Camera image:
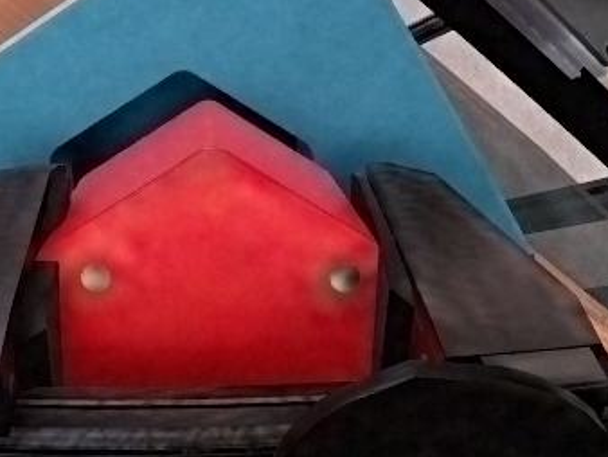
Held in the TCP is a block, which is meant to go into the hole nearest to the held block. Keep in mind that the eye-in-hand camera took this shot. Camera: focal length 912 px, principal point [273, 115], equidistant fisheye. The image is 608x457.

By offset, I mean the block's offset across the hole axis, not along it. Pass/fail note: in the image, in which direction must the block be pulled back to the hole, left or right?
Left
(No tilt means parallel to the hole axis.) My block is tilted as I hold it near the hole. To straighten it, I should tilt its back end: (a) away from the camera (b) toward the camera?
a
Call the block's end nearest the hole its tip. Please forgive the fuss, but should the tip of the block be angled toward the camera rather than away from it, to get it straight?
Yes
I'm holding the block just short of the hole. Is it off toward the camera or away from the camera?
It's off away from the camera.
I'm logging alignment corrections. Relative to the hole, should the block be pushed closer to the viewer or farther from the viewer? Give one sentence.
It should be pushed closer to the viewer.
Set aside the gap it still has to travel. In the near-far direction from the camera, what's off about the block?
It's too far from the camera.
